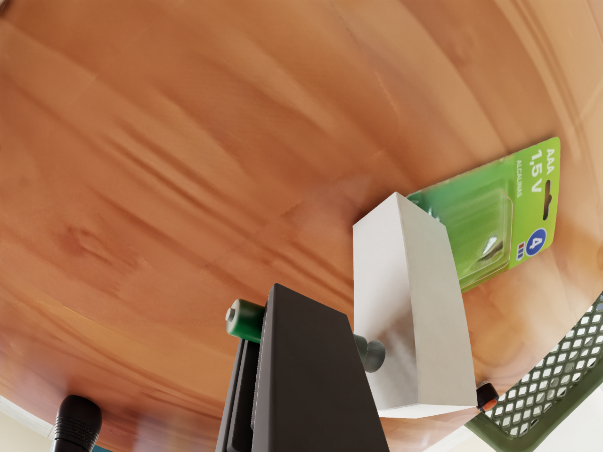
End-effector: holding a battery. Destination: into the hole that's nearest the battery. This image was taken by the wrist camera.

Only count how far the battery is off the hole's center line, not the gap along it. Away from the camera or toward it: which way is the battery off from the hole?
away
